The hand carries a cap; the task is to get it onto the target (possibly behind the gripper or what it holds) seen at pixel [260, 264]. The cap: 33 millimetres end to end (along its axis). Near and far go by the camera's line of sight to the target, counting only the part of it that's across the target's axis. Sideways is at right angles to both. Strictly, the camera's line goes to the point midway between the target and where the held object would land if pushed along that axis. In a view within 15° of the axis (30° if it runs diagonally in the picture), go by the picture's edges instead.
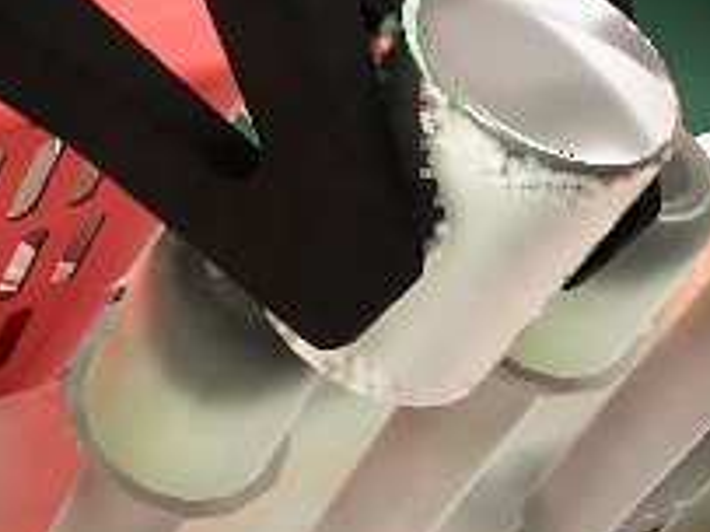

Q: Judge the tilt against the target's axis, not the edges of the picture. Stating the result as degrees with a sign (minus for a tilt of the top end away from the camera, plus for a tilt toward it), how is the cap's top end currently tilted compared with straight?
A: -5°
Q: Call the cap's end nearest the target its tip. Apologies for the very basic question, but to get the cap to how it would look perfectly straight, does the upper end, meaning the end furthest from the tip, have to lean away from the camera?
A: No
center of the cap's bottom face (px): (374,292)
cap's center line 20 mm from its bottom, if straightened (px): (457,154)
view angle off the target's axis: 42°
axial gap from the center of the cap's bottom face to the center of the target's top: 0.40 cm
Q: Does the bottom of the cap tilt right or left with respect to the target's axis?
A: left
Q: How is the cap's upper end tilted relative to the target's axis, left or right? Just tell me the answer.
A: right
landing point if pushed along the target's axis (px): (359,317)
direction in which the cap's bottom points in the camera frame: [-0.34, 0.64, 0.69]
